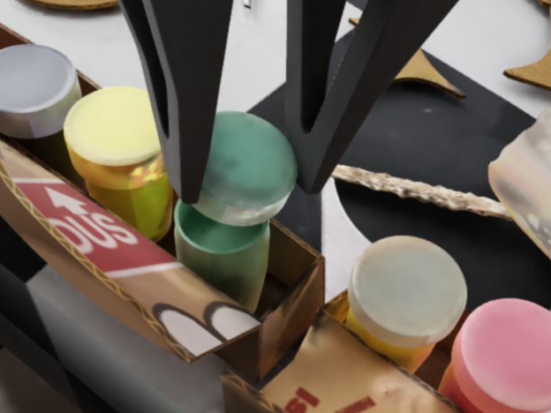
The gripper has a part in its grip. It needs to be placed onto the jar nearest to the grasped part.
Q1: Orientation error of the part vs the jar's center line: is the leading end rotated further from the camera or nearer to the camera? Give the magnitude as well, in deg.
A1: Further, 4°
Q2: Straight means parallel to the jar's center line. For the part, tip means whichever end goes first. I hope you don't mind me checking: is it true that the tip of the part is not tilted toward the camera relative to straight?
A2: Yes
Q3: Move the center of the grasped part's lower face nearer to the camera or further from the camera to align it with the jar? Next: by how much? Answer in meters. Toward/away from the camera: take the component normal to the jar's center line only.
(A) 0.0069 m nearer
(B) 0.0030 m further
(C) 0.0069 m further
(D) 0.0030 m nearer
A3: A
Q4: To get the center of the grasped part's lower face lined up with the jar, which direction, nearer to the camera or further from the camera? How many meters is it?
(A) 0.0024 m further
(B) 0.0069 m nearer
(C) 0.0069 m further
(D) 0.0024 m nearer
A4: B
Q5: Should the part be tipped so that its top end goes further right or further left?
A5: left
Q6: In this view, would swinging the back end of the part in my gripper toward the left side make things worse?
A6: No
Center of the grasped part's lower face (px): (233,176)
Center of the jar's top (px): (222,214)
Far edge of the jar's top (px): (221,176)
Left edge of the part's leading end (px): (175,168)
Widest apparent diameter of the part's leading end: 117 px
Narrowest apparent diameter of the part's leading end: 93 px
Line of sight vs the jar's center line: 35°
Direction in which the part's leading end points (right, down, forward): [-0.34, 0.47, 0.81]
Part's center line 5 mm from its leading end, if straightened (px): (233,164)
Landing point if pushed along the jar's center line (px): (233,193)
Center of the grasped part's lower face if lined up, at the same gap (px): (221,197)
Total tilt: 14°
